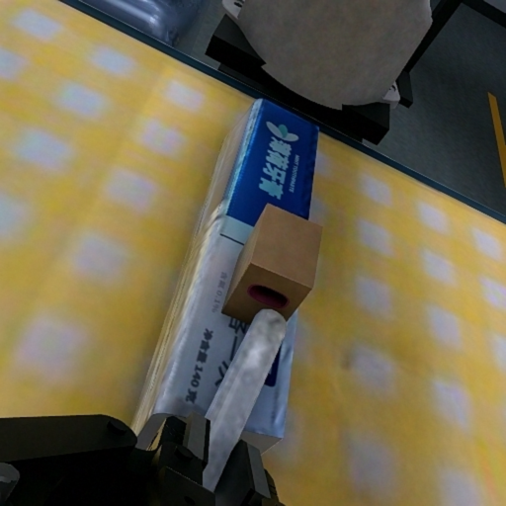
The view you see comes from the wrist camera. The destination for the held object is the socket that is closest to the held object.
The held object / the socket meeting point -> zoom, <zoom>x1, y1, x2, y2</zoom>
<zoom>160, 260, 330, 430</zoom>
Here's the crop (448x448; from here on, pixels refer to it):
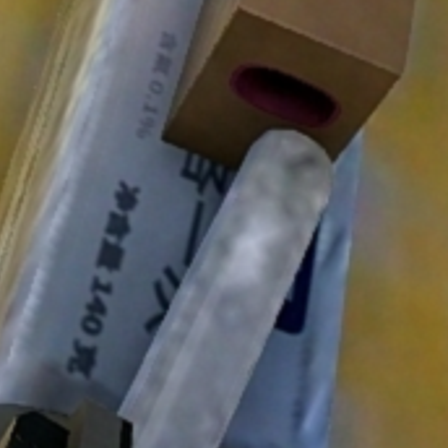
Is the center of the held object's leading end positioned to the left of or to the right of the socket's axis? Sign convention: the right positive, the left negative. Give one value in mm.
4.7
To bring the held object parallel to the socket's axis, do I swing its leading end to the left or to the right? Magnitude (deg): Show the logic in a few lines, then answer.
Leading end at x=306, y=139
30 mm back along its center line: x=226, y=295
If it were straight, that would be at x=271, y=303
The difference has a component of 45.7 px to the left
At about 7.03 px/mm, that's 45.7 / 7.03 = 6.5 mm
Its rear end leans asin(6.5 / 30) = 13° that way, so its leading end points to the right
Final answer: left, 13°
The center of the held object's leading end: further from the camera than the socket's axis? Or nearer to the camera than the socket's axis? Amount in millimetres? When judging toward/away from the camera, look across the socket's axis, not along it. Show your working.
Leading end at x=306, y=139, socket at x=285, y=96
Gap along the axis ≈ 1.9 mm
Pushed straight in, it lands at x=308, y=130
Its miss has a component of 27.9 px further from the camera
Scale that way ≈ 4.07 px/mm
Offset = 27.9 / 4.07 = 6.9 mm
Final answer: further, 6.9 mm
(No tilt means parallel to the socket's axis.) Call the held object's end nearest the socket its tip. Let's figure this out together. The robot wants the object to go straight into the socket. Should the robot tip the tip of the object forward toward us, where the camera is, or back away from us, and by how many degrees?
Back away from us, 4 degrees.
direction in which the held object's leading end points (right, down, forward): [0.41, -0.68, 0.61]
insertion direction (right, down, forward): [0.20, -0.69, 0.70]
